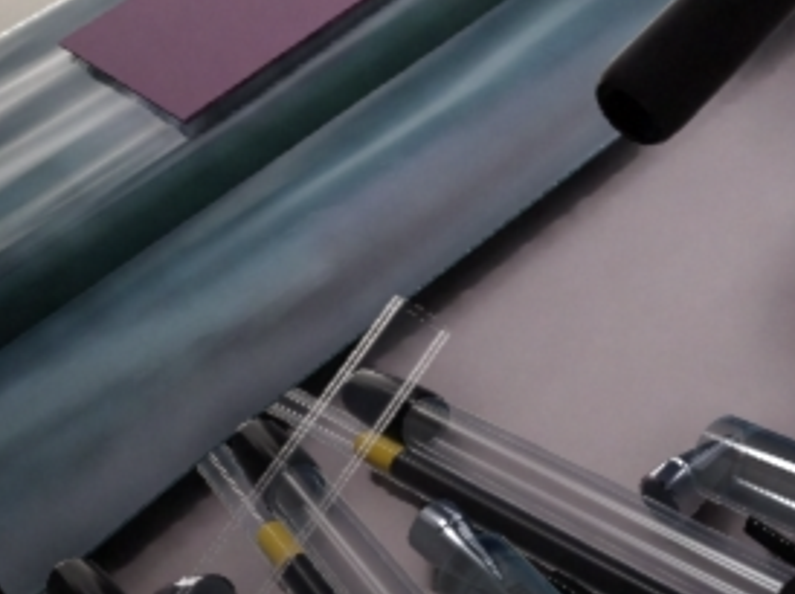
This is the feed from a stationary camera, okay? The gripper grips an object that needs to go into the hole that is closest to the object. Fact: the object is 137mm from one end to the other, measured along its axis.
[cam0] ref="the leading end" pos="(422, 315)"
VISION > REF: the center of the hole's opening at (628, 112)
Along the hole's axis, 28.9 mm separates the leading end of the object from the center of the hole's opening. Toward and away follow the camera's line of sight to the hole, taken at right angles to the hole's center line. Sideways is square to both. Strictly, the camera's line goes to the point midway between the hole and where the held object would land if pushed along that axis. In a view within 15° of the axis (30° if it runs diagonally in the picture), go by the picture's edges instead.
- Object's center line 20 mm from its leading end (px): (270, 527)
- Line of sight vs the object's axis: 81°
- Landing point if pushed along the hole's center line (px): (627, 91)
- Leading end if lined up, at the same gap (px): (428, 334)
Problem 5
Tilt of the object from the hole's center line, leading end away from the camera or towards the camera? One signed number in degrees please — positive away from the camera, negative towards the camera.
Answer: -10
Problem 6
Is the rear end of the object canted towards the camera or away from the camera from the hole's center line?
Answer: Away
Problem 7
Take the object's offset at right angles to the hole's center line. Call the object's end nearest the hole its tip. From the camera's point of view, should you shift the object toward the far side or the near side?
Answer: The far side
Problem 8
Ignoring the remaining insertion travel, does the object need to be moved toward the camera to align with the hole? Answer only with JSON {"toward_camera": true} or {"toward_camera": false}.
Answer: {"toward_camera": false}
